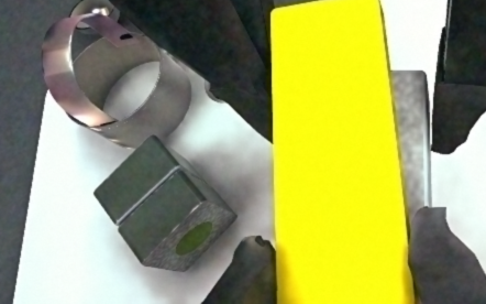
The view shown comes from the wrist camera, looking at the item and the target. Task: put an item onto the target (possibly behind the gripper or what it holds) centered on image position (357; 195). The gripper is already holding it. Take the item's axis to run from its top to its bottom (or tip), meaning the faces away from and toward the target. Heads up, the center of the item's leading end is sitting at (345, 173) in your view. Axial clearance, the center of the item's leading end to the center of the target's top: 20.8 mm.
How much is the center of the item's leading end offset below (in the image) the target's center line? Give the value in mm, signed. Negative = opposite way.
+0.1
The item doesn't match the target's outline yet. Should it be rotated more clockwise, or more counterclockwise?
It should be rotated more clockwise.
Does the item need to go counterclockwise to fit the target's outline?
No
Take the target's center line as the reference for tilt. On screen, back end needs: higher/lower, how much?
Higher, 6°
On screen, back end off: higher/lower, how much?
Lower, 6°
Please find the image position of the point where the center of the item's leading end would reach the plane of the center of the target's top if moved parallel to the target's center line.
(361, 195)
